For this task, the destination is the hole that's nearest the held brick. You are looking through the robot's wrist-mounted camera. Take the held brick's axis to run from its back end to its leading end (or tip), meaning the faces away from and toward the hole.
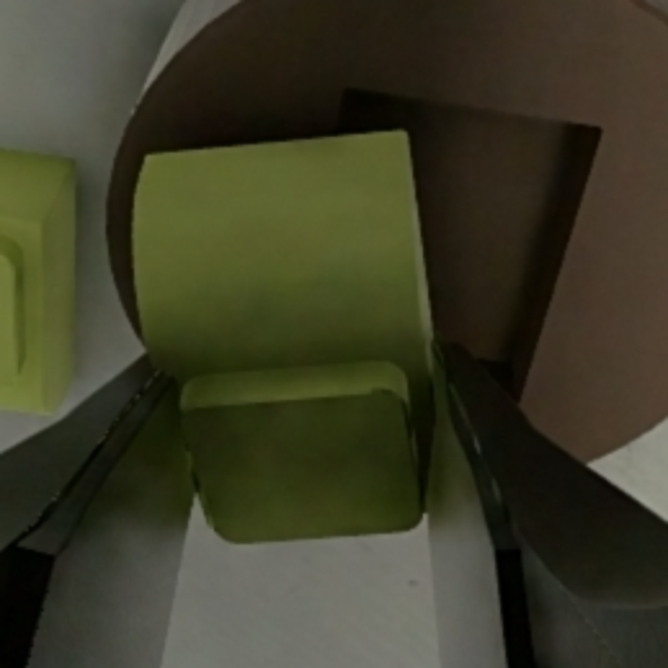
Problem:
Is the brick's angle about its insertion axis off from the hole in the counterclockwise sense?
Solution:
Yes.
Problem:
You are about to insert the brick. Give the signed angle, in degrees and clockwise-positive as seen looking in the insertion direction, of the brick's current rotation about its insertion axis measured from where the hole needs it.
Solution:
-16°
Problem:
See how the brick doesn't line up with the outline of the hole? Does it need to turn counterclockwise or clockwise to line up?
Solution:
clockwise
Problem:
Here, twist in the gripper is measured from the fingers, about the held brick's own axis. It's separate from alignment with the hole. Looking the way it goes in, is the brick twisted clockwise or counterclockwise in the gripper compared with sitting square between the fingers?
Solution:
It's twisted counterclockwise in the gripper.
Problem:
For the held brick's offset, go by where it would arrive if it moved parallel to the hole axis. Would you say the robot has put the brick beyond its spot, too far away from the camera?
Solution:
Yes
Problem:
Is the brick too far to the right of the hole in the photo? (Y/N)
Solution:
N
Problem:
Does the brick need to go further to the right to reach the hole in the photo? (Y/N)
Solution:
Y
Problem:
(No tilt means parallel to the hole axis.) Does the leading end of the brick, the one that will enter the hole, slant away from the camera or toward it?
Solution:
toward
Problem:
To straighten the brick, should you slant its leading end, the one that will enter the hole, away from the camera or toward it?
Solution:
away
